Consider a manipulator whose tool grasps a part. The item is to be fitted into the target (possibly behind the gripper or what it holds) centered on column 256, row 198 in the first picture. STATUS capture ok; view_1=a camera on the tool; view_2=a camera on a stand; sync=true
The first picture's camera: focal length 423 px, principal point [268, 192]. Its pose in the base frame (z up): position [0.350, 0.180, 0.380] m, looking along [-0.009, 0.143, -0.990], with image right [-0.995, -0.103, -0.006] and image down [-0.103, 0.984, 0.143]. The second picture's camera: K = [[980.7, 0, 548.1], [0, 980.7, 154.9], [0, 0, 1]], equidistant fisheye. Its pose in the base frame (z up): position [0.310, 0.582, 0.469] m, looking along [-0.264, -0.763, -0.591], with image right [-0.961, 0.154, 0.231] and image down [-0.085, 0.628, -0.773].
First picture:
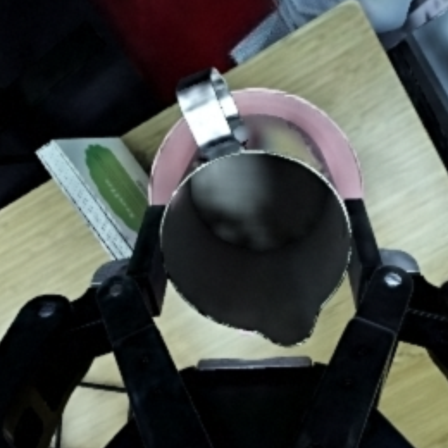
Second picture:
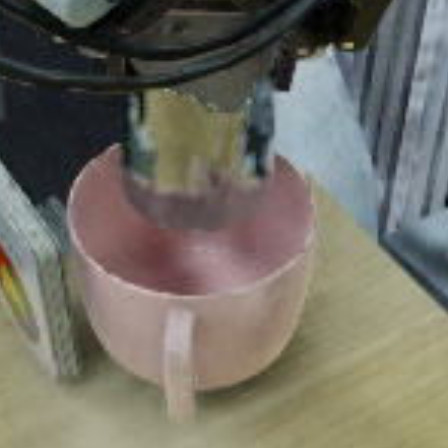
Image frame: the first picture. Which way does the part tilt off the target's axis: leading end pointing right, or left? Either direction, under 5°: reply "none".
none
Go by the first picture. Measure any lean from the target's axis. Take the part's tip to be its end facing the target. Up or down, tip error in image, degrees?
Up 8°
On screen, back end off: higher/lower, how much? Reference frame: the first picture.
Lower, 8°
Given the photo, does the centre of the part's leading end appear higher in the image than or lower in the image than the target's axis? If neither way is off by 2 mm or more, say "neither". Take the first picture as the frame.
higher
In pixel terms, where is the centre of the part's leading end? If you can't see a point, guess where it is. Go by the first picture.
[259, 185]
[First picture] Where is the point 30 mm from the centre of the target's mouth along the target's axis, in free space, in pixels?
[254, 208]
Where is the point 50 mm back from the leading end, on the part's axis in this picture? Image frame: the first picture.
[257, 215]
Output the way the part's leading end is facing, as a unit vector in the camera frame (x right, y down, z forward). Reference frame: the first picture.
[-0.01, -0.28, 0.96]
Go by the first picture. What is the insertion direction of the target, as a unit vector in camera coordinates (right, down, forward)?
[0.01, -0.14, 0.99]
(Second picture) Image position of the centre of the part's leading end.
[195, 171]
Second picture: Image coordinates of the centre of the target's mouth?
[192, 204]
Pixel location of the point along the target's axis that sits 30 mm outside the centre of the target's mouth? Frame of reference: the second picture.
[192, 157]
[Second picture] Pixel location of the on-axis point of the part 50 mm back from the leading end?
[198, 98]
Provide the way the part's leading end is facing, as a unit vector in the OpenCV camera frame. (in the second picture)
[-0.28, 0.68, 0.68]
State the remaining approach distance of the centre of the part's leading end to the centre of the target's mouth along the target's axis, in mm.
13.1 mm
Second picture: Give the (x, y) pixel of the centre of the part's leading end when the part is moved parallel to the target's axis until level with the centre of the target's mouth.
[195, 191]
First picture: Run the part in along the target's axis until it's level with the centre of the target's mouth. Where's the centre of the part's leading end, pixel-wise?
[259, 182]
